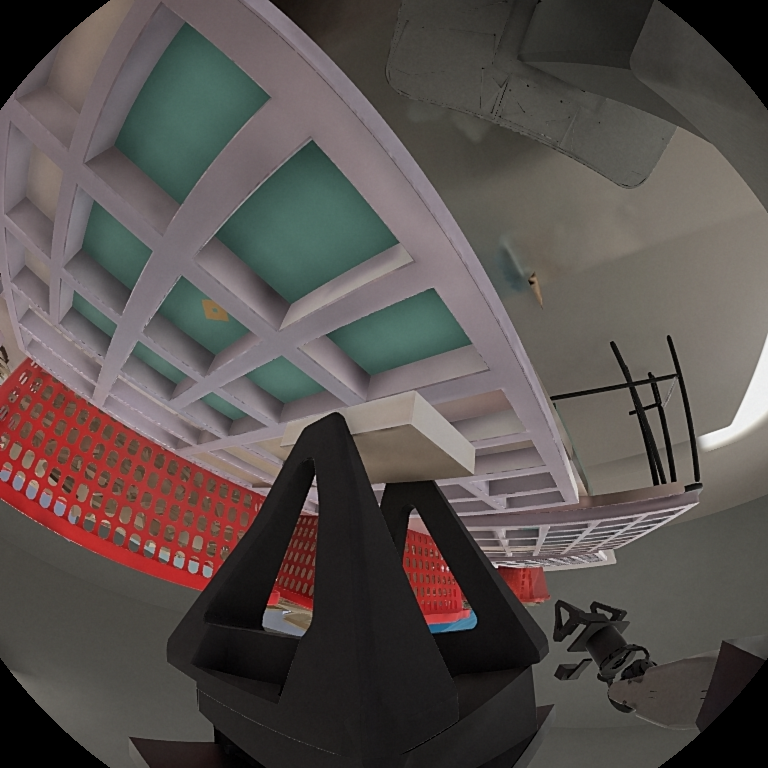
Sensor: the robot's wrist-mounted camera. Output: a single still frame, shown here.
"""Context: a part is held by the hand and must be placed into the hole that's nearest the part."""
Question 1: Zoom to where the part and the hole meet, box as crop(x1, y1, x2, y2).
crop(140, 220, 500, 580)
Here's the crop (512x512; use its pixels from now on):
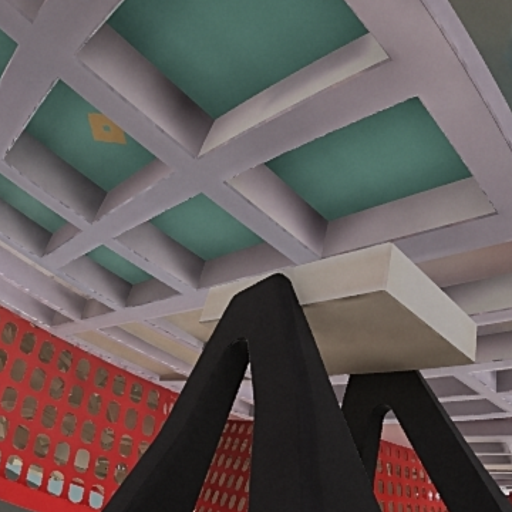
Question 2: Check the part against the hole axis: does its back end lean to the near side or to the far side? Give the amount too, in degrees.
Far side, 0.6 degrees
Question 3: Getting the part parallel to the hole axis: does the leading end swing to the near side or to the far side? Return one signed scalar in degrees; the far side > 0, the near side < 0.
0.6
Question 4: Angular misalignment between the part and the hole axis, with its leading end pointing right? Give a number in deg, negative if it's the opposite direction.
1.0
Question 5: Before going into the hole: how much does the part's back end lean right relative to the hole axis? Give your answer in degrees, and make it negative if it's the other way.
-1.0
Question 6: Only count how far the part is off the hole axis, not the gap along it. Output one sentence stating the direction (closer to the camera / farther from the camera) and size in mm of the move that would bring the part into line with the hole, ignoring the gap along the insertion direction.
Move it 8 mm closer to the camera.
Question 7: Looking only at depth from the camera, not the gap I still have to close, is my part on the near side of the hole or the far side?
It's on the far side.
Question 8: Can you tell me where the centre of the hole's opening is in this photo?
(357, 195)
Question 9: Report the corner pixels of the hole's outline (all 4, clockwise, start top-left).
(223, 181), (417, 94), (497, 212), (320, 259)
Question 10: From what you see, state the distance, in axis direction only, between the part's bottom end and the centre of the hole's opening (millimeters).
26 mm
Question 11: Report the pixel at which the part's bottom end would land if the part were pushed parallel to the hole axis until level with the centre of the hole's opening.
(354, 215)
